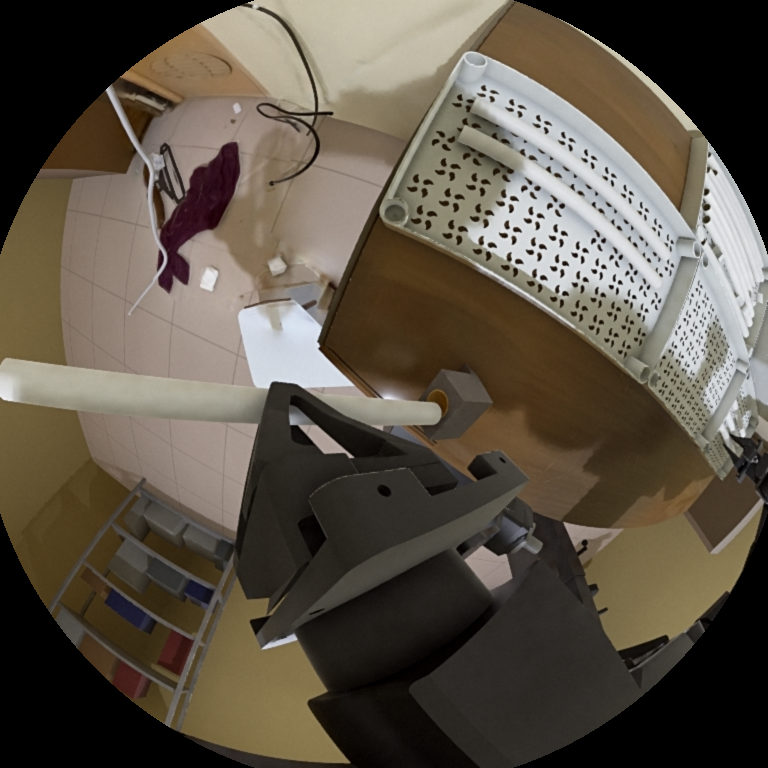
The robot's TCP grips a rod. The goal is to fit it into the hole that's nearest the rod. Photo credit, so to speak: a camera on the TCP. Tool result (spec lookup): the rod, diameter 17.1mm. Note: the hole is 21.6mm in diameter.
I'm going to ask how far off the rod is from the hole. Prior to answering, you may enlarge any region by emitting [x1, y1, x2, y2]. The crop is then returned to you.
[360, 370, 460, 470]
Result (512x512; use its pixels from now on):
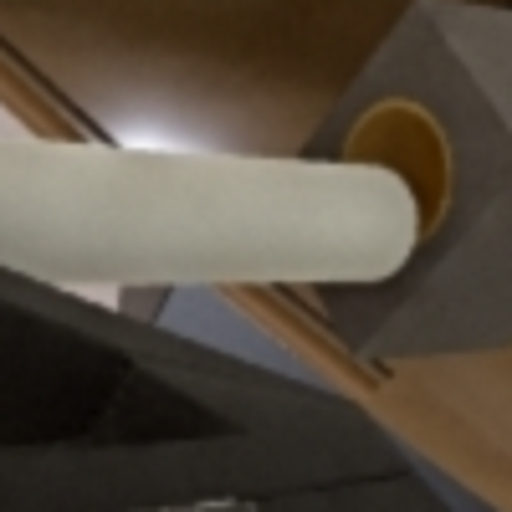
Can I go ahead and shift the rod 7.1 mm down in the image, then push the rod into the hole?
No. That move goes the wrong way. Swing the rod's back end 7° farther from the camera, pivoting on its leading end. Shift the rod 7.1 mm up in the image. Then slide it straight in.
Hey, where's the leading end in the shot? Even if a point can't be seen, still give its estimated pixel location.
(370, 223)
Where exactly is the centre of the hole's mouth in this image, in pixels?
(393, 177)
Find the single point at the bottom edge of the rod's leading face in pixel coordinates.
(368, 279)
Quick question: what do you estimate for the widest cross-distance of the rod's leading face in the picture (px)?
113
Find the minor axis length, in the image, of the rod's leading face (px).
90
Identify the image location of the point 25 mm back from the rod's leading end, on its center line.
(262, 220)
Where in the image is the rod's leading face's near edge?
(417, 225)
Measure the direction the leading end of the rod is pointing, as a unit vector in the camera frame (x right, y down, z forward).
[0.73, 0.09, 0.68]
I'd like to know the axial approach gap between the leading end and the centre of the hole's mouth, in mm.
4.9
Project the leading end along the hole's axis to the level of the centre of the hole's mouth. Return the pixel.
(392, 223)
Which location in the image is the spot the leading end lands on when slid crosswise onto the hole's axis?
(371, 176)
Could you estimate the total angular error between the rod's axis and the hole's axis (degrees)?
7
